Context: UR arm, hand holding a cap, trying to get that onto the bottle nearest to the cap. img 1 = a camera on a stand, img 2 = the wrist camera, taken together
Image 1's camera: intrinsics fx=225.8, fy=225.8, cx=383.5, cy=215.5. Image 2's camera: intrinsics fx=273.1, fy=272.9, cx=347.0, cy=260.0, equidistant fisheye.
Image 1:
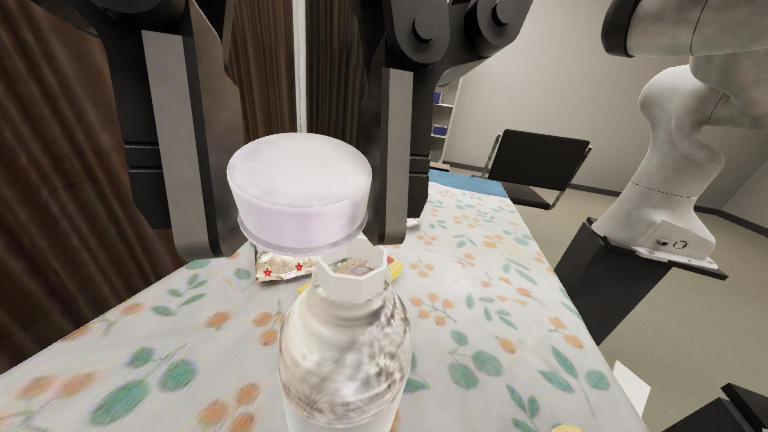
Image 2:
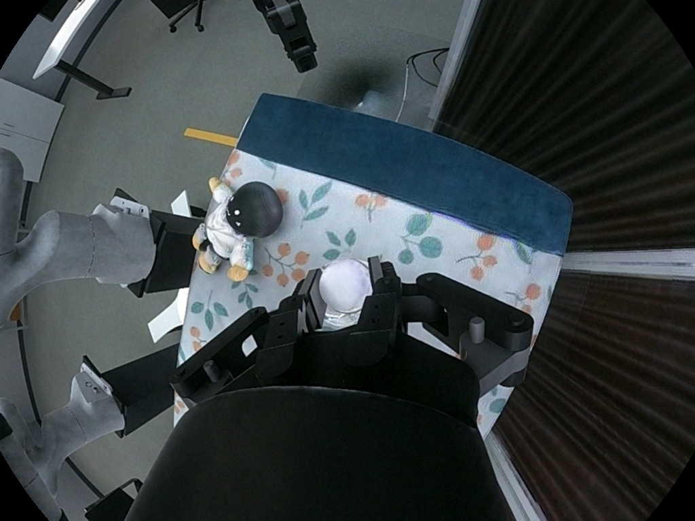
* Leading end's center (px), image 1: [308, 207]
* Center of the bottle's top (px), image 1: [353, 254]
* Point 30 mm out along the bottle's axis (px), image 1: [359, 173]
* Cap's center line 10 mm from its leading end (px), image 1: [306, 176]
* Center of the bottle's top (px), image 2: [335, 300]
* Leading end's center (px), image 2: [348, 288]
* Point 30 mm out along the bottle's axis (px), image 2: [326, 308]
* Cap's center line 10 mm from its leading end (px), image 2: [345, 285]
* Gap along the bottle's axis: 23.2 mm
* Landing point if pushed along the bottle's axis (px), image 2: [352, 284]
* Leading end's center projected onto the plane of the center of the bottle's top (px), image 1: [311, 274]
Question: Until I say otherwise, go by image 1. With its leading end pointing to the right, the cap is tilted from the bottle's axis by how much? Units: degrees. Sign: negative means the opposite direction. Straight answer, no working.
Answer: -1
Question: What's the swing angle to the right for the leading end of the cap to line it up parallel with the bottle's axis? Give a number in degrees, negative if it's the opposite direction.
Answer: 1
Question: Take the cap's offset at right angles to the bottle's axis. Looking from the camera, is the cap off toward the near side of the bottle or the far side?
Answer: Near side
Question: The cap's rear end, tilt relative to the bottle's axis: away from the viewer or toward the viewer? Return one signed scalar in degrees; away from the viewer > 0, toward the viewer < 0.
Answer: -16
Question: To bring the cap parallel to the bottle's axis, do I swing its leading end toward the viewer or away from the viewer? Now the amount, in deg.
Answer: Toward, 16°
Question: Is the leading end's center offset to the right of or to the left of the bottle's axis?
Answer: Left
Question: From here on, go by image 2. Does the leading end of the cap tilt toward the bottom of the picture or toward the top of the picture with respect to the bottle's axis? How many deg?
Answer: Down, 15°
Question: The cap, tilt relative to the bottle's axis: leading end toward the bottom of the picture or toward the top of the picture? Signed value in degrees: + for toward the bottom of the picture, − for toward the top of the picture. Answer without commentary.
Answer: 15
